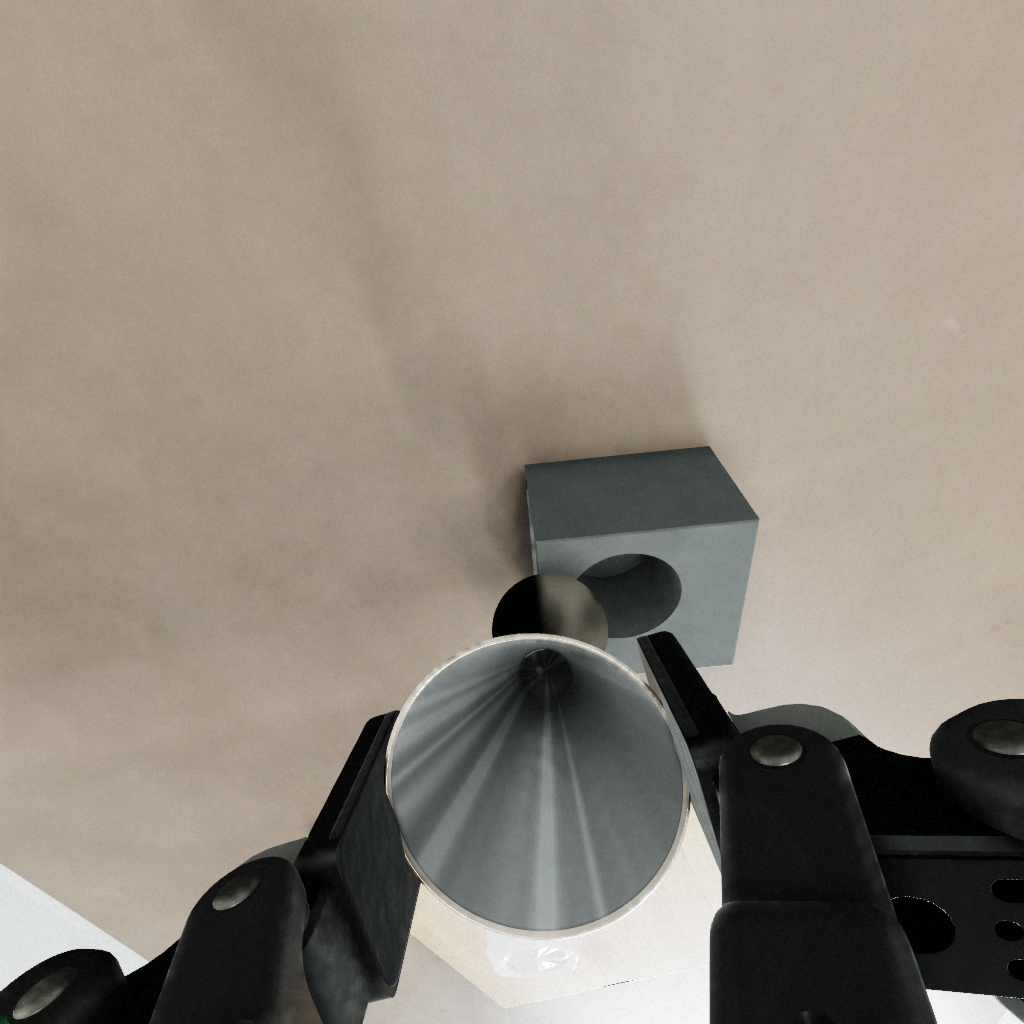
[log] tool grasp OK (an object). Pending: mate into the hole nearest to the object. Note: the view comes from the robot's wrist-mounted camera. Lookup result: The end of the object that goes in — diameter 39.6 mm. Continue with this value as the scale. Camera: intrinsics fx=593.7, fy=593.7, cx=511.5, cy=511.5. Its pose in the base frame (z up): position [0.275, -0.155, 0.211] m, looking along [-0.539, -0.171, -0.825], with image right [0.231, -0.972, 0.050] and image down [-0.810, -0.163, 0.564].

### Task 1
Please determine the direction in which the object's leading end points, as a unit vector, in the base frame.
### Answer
[-0.51, -0.25, -0.82]

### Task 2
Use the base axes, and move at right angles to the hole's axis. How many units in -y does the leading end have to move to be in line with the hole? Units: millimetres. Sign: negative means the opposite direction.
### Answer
28.0

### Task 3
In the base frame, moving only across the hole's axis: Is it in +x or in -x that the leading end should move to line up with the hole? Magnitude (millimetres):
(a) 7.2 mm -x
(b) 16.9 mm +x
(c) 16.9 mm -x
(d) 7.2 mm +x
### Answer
d

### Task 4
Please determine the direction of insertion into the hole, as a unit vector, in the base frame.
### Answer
[0.00, 0.00, -1.00]

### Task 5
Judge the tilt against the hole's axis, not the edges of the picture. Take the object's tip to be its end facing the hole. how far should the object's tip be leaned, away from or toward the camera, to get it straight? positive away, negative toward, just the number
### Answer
-34.8°

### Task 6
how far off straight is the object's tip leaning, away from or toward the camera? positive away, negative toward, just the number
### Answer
+34.8°

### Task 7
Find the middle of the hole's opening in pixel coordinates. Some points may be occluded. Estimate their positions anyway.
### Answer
(624, 598)

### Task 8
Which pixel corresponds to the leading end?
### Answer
(549, 630)

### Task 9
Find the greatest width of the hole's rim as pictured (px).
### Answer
115

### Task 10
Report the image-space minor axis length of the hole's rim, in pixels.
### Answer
82

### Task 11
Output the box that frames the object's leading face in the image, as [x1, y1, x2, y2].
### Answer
[492, 573, 607, 688]

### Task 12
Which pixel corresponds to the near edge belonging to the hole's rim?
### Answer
(617, 555)

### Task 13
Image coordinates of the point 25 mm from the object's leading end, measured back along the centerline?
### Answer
(547, 647)

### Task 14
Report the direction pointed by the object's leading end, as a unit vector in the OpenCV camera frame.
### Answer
[0.08, -0.01, 1.00]

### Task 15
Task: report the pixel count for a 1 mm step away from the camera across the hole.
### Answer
2.0

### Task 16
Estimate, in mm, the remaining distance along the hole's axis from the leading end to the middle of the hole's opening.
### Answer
14.2 mm

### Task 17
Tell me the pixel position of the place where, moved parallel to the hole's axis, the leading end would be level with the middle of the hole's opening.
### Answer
(545, 602)

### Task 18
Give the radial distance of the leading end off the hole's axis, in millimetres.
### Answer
28.9
